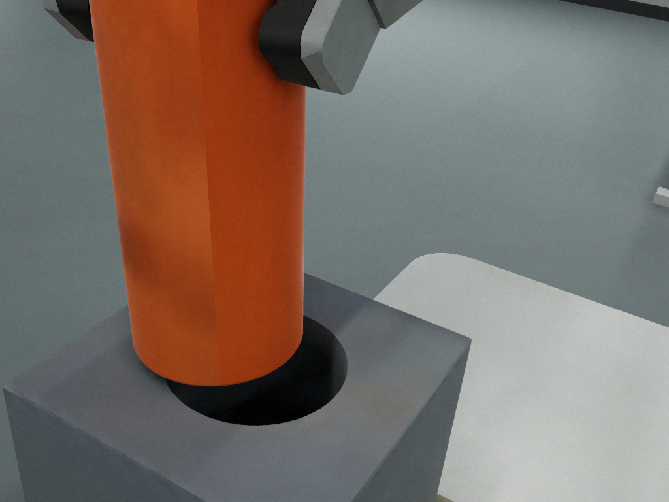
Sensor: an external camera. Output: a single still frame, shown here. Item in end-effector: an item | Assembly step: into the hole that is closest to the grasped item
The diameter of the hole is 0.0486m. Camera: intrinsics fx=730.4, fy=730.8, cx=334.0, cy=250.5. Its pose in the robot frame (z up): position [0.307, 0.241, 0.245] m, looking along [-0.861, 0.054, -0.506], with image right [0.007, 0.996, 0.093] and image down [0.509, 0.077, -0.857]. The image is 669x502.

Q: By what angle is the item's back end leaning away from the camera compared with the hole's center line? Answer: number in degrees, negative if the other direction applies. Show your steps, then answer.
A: If it were straight, the item would be seen about 53° from end-on
It's seen about 54° from end-on
Its back end leans 54 - 53 = 1° away from the camera, so its bottom points toward the camera
Final answer: 1
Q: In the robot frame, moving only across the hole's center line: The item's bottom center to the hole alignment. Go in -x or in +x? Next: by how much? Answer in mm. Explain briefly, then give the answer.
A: Move right ≈ 10.1 mm, along [-0.09, 1.00, 0.00]
Move away from the camera ≈ -6.0 mm, along [-1.00, -0.09, 0.00]
x: 10.1 × -0.09 + -6.0 × -1.0 = 5.1 mm
Final answer: 5.1 mm +x
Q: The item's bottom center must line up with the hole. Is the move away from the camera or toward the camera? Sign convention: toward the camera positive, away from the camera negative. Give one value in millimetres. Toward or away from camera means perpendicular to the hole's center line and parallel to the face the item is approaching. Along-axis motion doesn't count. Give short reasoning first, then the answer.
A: Bottom at (219, 333), hole at (256, 360)
Gap along the axis ≈ 4.2 mm
Pushed straight in, it lands at (219, 345)
Its miss has a component of 14.0 px away from the camera
Scale that way ≈ 2.33 px/mm
Offset = 14.0 / 2.33 = 6.0 mm
Final answer: 6.0
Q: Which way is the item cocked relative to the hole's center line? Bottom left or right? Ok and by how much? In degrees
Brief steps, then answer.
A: Bottom at (219, 333)
50 mm back along its center line: (209, 161)
If it were straight, that would be at (222, 163)
The difference has a component of 12.9 px left
At about 4.27 px/mm, that's 12.9 / 4.27 = 3.0 mm
Its back end leans asin(3.0 / 50) = 3° that way, so its bottom points right
Final answer: 3 deg right
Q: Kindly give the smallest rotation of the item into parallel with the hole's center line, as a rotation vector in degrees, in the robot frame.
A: [-4, 1, 0]
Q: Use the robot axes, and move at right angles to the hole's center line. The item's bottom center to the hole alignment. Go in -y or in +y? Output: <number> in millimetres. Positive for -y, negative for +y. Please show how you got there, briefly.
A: Move right ≈ 10.1 mm, along [-0.09, 1.00, 0.00]
Move away from the camera ≈ -6.0 mm, along [-1.00, -0.09, 0.00]
y: 10.1 × 1.0 + -6.0 × -0.09 = 10.6 mm
Final answer: -10.6
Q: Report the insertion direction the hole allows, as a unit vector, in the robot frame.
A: [0.00, 0.00, -1.00]
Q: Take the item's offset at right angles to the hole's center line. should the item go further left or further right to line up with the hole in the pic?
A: further right
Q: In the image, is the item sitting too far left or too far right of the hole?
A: Left
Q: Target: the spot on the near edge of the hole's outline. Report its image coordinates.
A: (256, 426)
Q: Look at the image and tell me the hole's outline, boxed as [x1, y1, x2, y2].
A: [162, 307, 347, 426]
